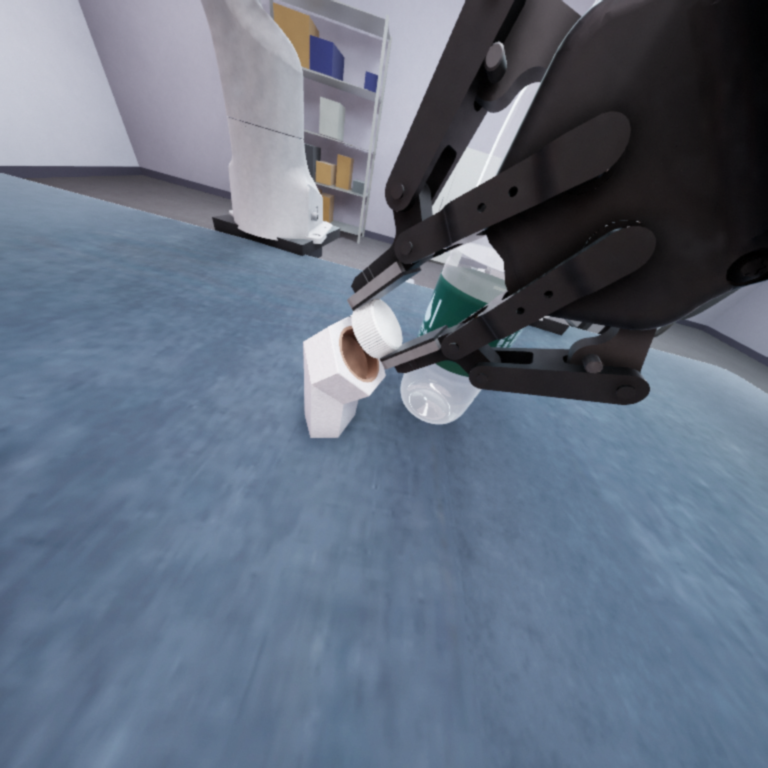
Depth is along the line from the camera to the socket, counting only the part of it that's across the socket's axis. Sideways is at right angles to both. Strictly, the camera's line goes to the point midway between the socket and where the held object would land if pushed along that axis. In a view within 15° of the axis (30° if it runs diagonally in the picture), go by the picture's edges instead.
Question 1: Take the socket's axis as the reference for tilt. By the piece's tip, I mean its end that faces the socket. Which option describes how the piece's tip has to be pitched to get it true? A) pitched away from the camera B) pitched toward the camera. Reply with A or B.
A
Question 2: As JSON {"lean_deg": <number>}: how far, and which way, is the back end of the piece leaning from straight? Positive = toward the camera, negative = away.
{"lean_deg": -3}
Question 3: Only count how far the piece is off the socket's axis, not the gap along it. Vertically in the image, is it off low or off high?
High
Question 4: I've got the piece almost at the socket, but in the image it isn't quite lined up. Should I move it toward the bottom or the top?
bottom
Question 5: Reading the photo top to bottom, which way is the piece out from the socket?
Toward the top
